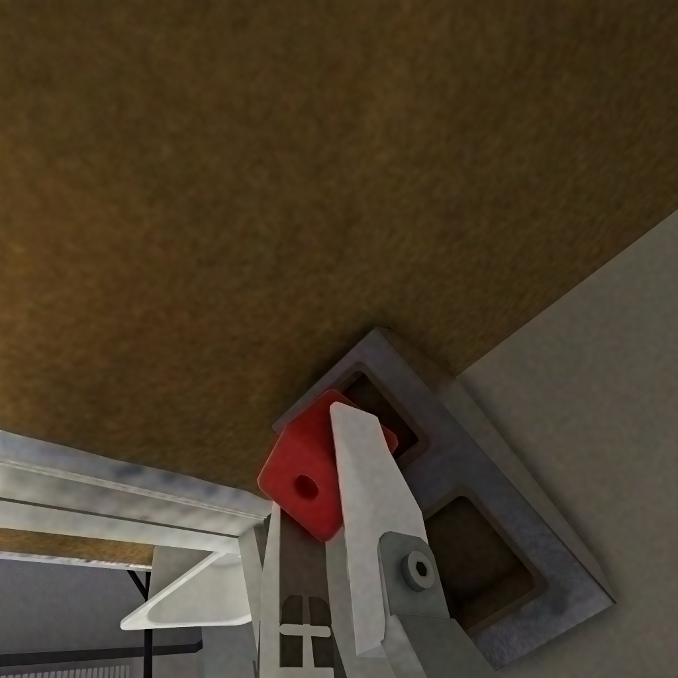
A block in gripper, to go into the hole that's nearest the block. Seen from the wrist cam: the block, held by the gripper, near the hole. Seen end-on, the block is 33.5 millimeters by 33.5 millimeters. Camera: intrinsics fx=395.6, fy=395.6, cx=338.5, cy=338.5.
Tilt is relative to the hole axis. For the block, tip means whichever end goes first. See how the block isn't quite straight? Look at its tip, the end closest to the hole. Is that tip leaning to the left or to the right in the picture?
Right
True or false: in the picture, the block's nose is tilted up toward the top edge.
True
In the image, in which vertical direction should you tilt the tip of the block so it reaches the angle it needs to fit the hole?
Down
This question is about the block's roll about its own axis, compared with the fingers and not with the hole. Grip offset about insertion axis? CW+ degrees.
-11°
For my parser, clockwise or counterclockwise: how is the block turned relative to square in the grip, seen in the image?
counterclockwise
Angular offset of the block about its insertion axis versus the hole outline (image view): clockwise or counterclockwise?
counterclockwise
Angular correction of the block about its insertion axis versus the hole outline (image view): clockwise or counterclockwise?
clockwise
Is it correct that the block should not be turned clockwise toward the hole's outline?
No
